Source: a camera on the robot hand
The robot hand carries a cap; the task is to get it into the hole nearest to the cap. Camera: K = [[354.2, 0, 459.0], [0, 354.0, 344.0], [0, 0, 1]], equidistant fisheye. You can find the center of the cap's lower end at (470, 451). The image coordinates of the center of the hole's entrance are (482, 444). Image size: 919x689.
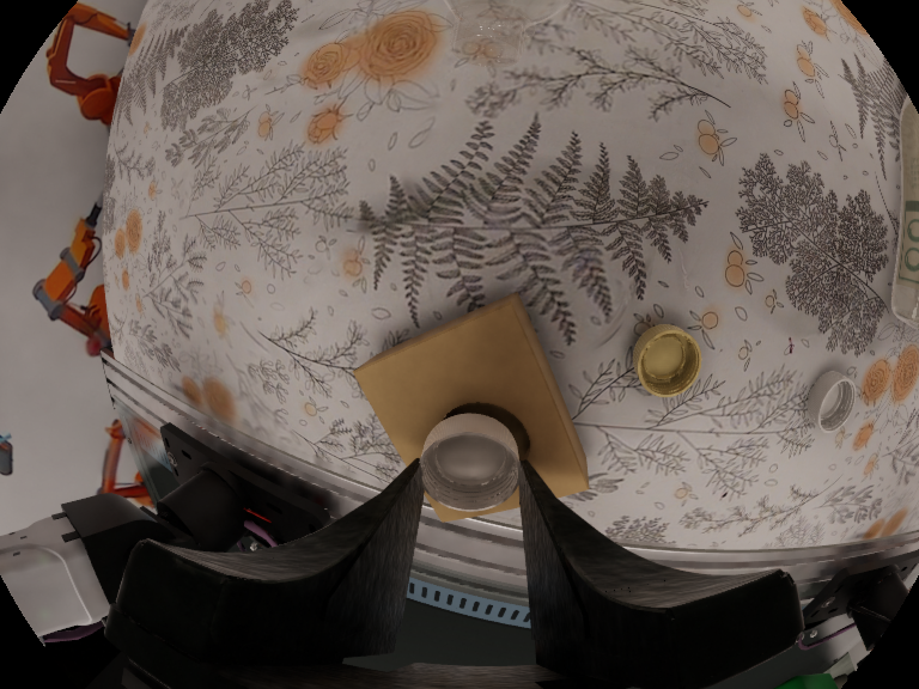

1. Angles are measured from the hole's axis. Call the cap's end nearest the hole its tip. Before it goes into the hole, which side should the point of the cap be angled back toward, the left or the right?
It should be angled back toward the right.

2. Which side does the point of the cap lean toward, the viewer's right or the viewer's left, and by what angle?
The viewer's left, 11°

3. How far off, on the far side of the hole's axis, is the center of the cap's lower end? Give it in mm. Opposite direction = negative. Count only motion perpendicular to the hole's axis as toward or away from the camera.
2.7

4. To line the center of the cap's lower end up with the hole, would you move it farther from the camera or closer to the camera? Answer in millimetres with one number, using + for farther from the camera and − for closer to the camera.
-2.7

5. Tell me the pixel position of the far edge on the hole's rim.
(469, 478)

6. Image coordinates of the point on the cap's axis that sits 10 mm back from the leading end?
(470, 465)

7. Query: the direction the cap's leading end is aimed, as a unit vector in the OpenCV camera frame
[0.06, -0.30, 0.95]

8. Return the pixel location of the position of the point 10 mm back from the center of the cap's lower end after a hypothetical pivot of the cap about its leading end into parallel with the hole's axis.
(465, 465)

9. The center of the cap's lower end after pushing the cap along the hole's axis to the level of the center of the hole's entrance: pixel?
(473, 446)
